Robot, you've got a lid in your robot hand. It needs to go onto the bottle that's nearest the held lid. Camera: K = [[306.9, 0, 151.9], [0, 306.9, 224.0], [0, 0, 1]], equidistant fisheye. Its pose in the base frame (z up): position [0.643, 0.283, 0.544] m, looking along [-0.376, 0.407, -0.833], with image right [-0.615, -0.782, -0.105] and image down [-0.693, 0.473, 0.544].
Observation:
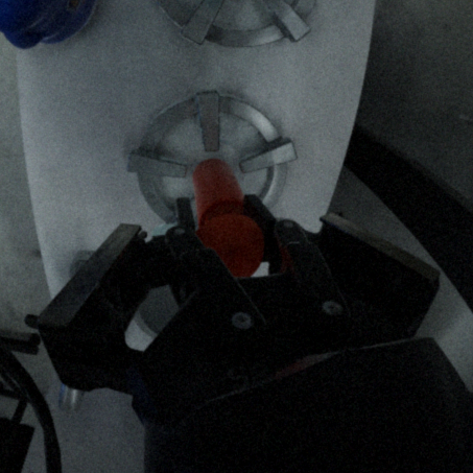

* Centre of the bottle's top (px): (228, 231)
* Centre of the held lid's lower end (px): (226, 245)
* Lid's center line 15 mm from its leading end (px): (233, 265)
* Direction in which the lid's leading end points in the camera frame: [0.00, -0.55, 0.84]
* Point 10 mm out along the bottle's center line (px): (229, 241)
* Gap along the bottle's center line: 33.3 mm
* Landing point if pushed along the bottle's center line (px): (221, 209)

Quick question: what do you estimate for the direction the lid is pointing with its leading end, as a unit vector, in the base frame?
[0.06, 0.08, -0.99]

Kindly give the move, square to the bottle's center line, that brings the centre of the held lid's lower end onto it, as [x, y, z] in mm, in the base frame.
[-14.9, 4.2, 0.0]

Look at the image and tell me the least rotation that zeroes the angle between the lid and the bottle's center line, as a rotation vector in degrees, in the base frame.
[-5, 3, 0]

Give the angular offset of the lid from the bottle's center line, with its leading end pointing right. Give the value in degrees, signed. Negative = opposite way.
-6

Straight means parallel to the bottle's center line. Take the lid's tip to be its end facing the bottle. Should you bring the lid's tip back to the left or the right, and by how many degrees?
The right, 6°

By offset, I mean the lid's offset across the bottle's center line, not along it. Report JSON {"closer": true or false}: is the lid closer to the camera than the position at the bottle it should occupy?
{"closer": true}

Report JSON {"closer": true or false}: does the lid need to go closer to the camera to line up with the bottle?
{"closer": false}
